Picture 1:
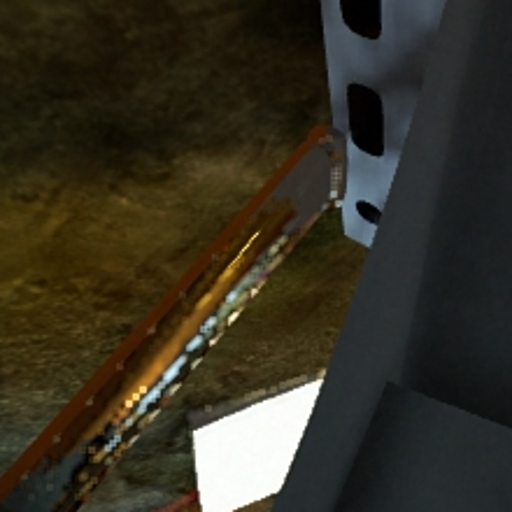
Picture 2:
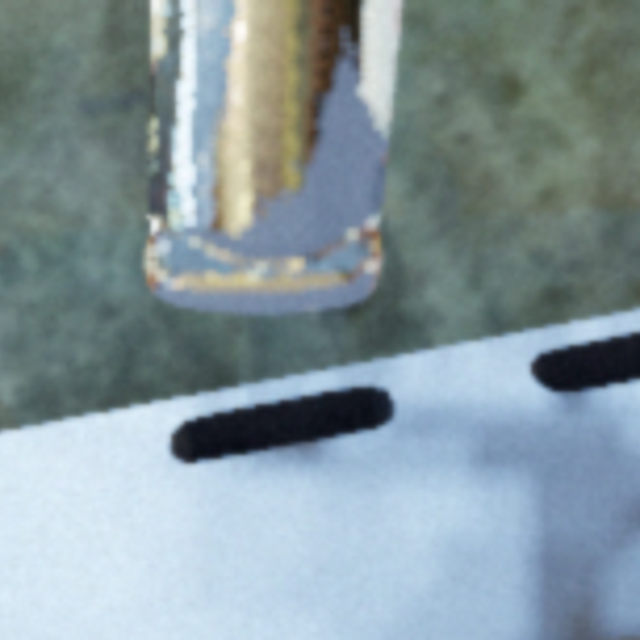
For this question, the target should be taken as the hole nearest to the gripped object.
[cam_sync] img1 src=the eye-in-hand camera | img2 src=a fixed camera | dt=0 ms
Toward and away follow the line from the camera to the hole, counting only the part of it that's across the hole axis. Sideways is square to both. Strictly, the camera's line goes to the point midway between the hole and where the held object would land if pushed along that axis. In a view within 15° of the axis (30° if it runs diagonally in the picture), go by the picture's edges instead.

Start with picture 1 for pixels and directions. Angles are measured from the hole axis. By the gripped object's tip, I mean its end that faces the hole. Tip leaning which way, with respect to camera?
Away from the camera.
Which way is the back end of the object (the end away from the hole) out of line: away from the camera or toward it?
Toward it
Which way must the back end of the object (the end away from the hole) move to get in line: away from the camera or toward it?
Away from the camera
